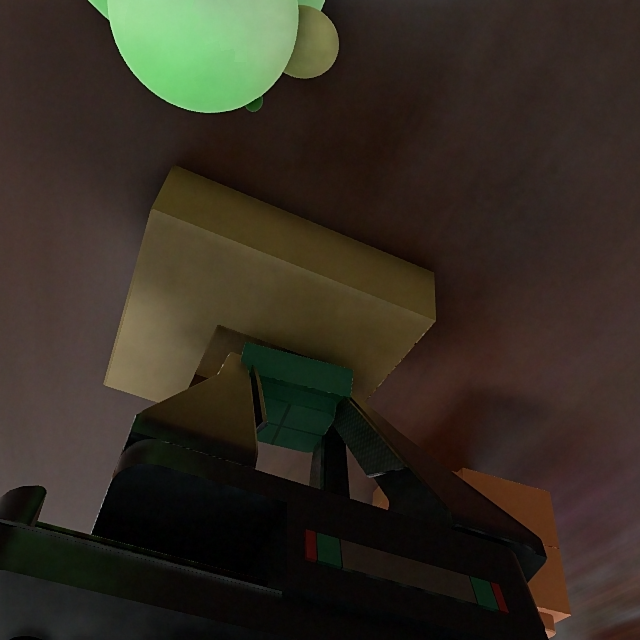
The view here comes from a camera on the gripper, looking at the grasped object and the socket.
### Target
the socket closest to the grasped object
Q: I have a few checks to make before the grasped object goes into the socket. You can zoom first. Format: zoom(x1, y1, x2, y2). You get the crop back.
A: zoom(20, 150, 410, 540)
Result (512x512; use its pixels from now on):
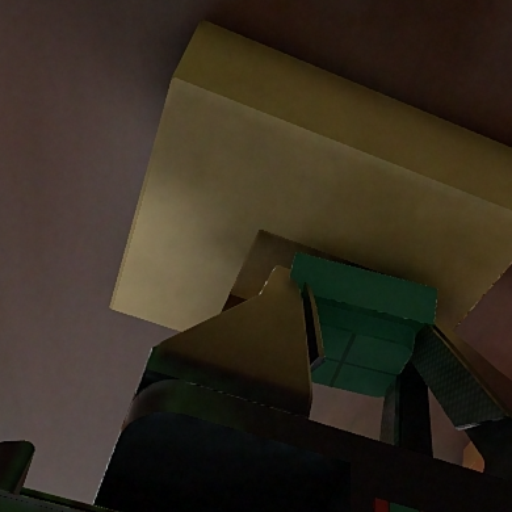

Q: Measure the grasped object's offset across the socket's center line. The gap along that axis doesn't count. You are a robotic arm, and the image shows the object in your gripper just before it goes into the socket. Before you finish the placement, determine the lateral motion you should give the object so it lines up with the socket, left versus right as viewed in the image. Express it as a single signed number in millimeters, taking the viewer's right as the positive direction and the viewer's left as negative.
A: -9 mm

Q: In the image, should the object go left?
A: Yes

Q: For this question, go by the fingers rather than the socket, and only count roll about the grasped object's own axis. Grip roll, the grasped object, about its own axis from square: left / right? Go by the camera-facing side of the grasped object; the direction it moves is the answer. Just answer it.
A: Left

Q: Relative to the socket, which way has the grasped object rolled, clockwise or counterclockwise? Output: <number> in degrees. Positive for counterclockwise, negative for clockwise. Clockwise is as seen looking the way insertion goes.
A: +8

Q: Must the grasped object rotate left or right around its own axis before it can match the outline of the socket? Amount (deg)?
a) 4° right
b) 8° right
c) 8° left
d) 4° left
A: b

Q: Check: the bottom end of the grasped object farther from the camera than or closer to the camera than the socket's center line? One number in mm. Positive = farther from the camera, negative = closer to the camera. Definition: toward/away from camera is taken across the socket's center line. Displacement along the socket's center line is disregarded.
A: -4

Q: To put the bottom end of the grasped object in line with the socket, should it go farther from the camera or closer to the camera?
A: Farther

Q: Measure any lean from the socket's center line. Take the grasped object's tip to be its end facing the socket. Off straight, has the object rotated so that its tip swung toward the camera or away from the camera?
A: Toward the camera

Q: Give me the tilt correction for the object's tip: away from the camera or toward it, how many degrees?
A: Away from the camera, 5°

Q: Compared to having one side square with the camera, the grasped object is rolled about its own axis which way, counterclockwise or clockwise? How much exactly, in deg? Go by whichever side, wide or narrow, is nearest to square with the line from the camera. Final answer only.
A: Clockwise, 7°

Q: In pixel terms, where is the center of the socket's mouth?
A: [312, 303]

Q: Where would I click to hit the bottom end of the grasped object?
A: [352, 307]

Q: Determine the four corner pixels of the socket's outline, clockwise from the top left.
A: [259, 228], [417, 285], [356, 365], [217, 319]

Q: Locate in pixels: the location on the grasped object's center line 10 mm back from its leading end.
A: [344, 345]

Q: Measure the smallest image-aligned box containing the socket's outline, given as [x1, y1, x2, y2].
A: [217, 228, 417, 365]

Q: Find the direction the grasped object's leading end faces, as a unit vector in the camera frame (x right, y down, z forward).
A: [0.13, -0.77, 0.63]

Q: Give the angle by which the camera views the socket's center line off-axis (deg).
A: 53°

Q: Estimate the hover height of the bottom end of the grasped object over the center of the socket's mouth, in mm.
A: 2 mm

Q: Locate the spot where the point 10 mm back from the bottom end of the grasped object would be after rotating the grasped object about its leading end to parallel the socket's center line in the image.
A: [345, 343]

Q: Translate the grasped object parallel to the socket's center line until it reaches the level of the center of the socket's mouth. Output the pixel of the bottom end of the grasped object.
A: [353, 300]
